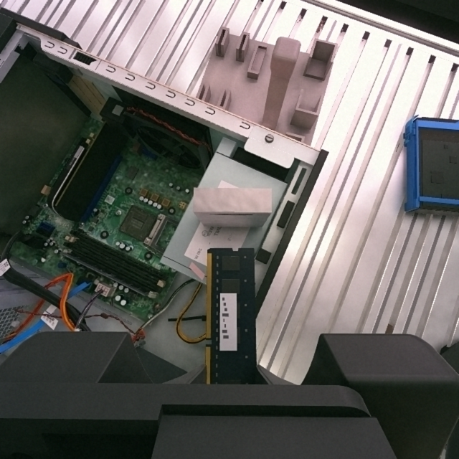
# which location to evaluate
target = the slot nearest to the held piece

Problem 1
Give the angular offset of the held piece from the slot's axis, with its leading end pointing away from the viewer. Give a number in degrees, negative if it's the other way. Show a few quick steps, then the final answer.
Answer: If it were straight, the held piece would be seen about 85° from end-on
It's seen about 83° from end-on
Its back end leans 85 - 83 = 2° toward the viewer, so its leading end points away from the viewer
Answer: 2
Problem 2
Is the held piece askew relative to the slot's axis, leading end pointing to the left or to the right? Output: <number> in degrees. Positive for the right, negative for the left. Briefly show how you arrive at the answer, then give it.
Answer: Leading end at [230, 248]
50 mm back along its center line: [230, 330]
If it were straight, that would be at [229, 329]
The difference has a component of 1.7 px to the right
At about 1.65 px/mm, that's 1.7 / 1.65 = 1.0 mm
Its back end leans asin(1.0 / 50) = 1° that way, so its leading end points to the left
Answer: -1
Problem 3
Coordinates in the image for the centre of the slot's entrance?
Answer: [231, 214]
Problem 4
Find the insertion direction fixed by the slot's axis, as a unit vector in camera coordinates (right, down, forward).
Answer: [0.02, -0.99, 0.15]
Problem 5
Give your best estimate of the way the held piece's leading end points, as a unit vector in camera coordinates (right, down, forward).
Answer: [0.00, -0.98, 0.20]
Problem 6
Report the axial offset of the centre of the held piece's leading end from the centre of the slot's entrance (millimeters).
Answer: 25.3 mm
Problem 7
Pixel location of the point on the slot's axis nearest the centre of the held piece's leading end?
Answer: [230, 249]
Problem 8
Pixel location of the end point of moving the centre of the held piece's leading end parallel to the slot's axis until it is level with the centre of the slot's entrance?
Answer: [231, 209]
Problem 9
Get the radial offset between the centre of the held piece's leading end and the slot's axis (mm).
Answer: 14.8 mm
